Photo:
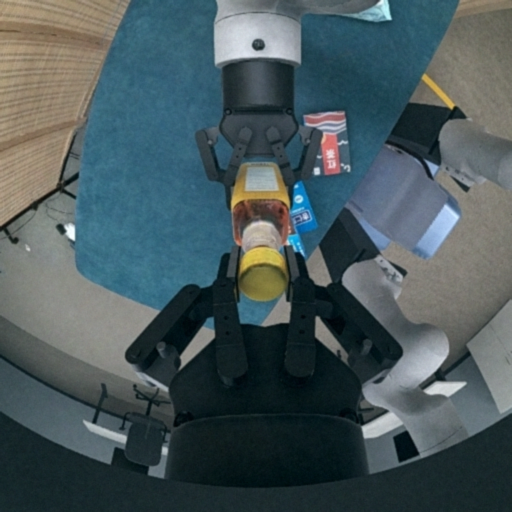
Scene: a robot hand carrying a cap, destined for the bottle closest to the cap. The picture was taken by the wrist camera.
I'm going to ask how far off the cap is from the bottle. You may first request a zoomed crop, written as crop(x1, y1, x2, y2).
crop(220, 210, 320, 310)
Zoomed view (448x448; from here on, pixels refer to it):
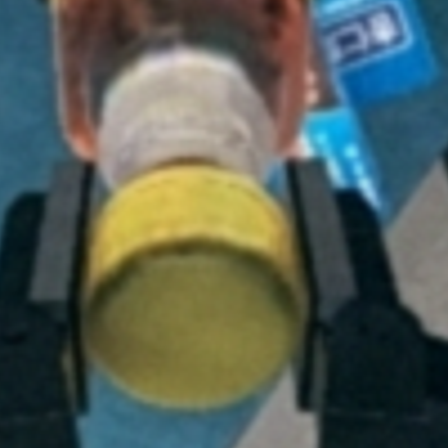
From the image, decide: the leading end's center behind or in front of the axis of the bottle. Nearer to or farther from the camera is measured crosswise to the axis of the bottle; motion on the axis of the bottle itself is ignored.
in front
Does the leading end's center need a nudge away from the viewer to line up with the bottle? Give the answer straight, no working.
yes
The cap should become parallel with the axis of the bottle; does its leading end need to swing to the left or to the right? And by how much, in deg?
0°
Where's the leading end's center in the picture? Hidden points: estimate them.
[190, 246]
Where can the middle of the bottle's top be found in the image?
[189, 210]
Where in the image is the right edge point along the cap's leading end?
[290, 243]
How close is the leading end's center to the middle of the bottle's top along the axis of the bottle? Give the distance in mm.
19.8 mm
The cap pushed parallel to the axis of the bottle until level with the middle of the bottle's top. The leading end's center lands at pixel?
[188, 177]
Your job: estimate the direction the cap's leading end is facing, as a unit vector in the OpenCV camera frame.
[0.00, -0.57, 0.82]
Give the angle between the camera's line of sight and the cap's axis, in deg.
37
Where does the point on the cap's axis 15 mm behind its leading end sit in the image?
[192, 309]
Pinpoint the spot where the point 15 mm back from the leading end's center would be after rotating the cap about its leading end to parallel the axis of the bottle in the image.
[192, 308]
